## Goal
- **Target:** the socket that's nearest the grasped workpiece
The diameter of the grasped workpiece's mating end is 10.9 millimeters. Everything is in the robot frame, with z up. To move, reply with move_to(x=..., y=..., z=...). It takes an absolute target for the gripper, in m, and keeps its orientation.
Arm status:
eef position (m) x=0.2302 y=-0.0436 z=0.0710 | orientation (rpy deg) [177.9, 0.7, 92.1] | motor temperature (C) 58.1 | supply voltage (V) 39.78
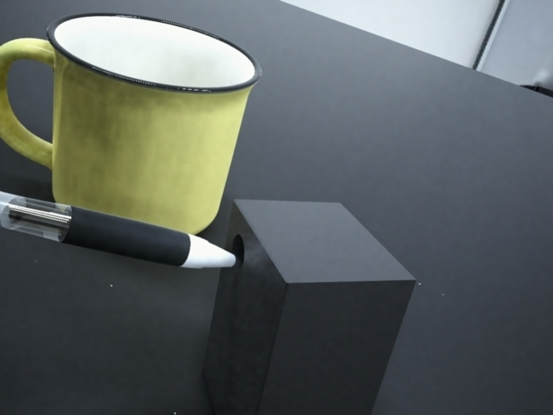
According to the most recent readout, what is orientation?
[177.9, 0.7, 92.1]

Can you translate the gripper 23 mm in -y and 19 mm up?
move_to(x=0.2302, y=-0.0666, z=0.0900)
